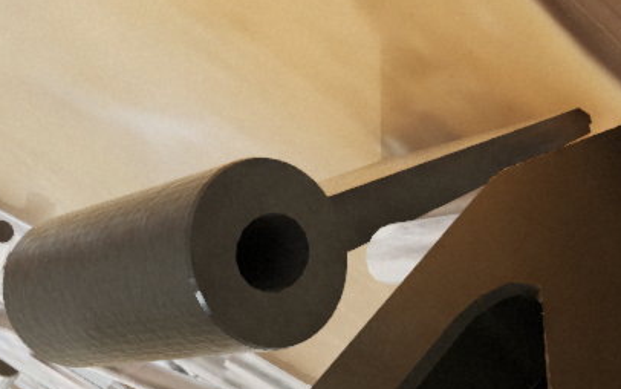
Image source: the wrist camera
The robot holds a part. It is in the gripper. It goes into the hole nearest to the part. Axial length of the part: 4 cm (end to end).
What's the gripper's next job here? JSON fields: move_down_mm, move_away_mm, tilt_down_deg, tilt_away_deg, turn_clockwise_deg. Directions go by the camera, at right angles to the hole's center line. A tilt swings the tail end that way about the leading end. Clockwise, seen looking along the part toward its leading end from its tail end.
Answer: {"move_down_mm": -2.1, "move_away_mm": -2.8, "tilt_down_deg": -3, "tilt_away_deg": 4, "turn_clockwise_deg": 0}

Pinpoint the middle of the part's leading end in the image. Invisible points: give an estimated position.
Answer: [393, 254]

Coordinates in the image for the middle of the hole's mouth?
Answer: [273, 252]

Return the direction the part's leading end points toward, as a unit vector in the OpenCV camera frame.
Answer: [-0.66, 0.03, 0.75]

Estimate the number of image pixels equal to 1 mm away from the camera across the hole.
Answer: 8.8

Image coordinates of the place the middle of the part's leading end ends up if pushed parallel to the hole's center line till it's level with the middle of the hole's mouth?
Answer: [301, 269]

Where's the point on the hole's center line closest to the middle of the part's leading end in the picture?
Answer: [364, 234]

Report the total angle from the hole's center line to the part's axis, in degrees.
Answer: 5.4
